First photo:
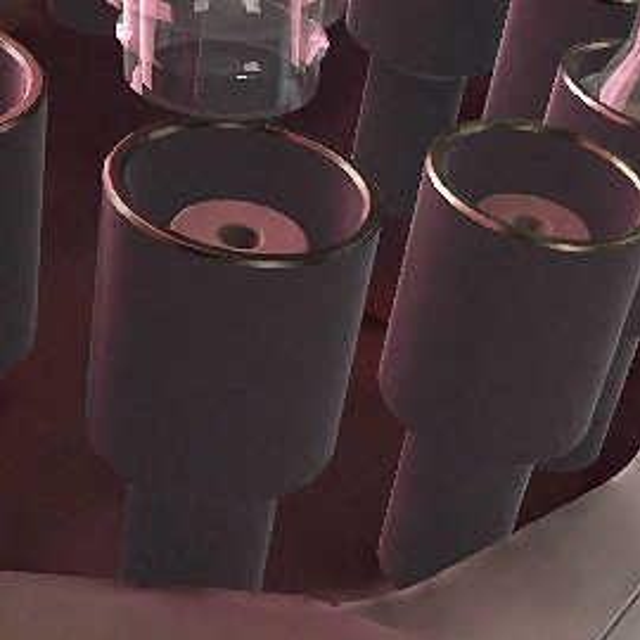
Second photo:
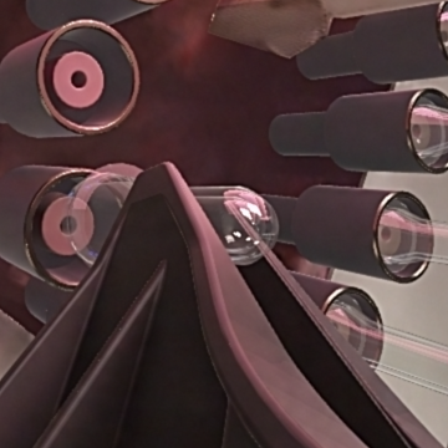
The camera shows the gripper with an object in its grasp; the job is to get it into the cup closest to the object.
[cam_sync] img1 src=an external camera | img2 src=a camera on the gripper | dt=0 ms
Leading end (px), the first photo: [222, 75]
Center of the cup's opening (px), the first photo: [248, 183]
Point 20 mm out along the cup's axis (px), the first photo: [266, 57]
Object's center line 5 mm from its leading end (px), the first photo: [223, 41]
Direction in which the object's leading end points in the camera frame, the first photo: [-0.18, 0.79, 0.58]
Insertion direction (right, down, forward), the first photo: [-0.27, 0.77, 0.58]
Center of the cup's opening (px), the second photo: [80, 229]
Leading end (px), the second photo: [99, 219]
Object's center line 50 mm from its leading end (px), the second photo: [205, 223]
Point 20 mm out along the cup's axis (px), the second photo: [110, 237]
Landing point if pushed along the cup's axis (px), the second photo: [75, 213]
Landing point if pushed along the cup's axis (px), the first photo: [209, 180]
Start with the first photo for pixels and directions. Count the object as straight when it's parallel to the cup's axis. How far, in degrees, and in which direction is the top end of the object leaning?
5° to the left
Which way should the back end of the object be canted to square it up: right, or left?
It should be canted right.
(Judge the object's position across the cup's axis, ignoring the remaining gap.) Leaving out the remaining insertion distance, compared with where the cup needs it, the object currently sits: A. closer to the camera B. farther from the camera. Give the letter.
A
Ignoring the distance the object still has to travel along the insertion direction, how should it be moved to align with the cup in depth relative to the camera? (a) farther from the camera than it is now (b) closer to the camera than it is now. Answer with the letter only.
a
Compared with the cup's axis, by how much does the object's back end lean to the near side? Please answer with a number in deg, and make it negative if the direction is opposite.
-1
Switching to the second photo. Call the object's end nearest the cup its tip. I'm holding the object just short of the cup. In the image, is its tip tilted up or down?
Down
